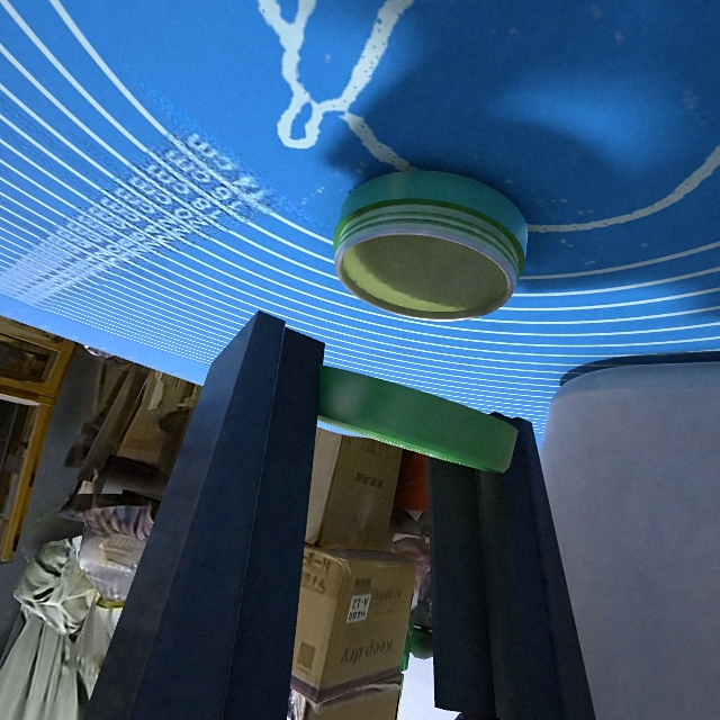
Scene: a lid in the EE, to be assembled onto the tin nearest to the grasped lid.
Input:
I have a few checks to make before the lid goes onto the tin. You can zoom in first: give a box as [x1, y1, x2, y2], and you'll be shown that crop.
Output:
[210, 110, 610, 510]
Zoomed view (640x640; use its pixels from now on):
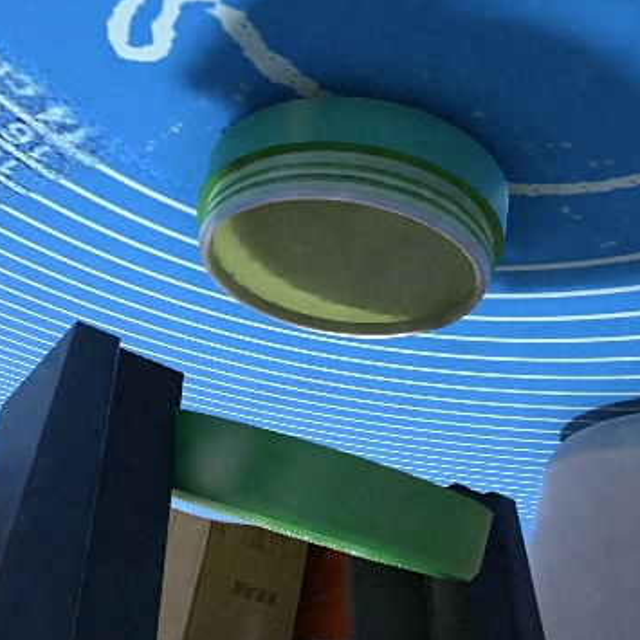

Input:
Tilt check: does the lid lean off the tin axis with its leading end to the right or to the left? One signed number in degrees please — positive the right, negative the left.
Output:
5.9

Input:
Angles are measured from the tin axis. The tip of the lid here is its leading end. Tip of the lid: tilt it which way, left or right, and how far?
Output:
5.9° to the left

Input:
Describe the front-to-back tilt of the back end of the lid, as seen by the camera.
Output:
Leaning away from the camera

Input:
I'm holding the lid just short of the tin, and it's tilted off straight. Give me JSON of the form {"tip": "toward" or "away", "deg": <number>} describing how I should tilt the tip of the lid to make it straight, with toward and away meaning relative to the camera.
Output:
{"tip": "away", "deg": 7.6}

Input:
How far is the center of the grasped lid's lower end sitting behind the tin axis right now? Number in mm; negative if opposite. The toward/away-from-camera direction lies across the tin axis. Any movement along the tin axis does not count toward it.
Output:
-5.2

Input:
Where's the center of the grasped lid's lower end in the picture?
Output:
[301, 460]

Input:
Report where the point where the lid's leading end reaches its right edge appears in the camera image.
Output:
[486, 515]

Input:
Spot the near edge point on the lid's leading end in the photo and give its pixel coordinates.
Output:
[301, 436]

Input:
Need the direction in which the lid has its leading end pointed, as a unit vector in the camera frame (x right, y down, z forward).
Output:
[0.29, -0.94, 0.15]

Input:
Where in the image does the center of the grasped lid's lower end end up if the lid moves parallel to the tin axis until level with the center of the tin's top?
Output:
[337, 261]
